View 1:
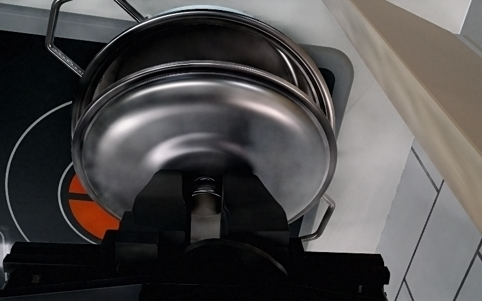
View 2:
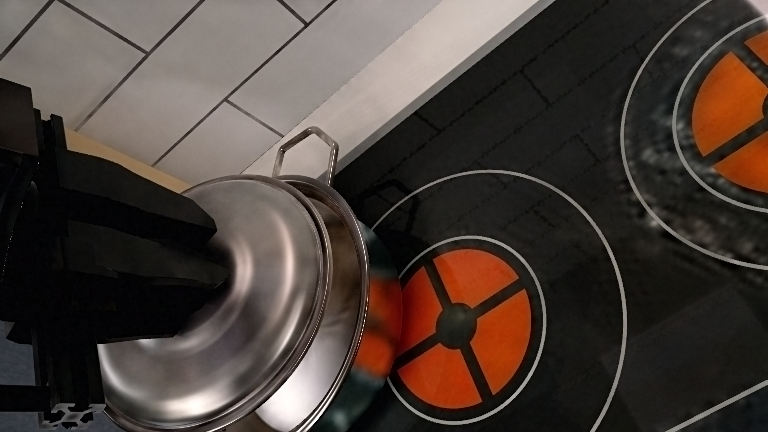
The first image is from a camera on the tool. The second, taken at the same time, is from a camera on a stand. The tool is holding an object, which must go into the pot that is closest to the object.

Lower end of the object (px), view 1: (206, 164)
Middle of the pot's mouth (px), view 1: (204, 140)
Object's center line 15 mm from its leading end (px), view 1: (204, 198)
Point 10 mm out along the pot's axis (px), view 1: (204, 153)
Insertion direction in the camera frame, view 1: [-0.05, -0.50, 0.86]
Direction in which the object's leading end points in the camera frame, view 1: [-0.02, -0.72, 0.70]
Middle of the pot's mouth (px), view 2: (250, 309)
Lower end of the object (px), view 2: (203, 295)
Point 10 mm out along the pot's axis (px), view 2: (227, 302)
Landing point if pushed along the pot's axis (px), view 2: (247, 309)
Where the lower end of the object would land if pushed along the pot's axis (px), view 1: (206, 138)
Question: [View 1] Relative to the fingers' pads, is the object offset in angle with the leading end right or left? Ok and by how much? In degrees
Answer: Left, 0.6°
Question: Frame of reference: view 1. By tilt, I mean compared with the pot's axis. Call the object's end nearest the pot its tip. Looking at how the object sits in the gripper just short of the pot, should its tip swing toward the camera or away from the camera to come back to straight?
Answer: Its tip should swing 15.9° away from the camera.
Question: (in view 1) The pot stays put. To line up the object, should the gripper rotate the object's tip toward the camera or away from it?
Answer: Rotate the tip 15.9° away from the camera.
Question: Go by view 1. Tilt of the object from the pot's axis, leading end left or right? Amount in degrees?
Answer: Right, 1.0°
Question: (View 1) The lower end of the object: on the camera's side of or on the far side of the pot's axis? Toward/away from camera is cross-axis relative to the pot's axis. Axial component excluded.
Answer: Camera's side
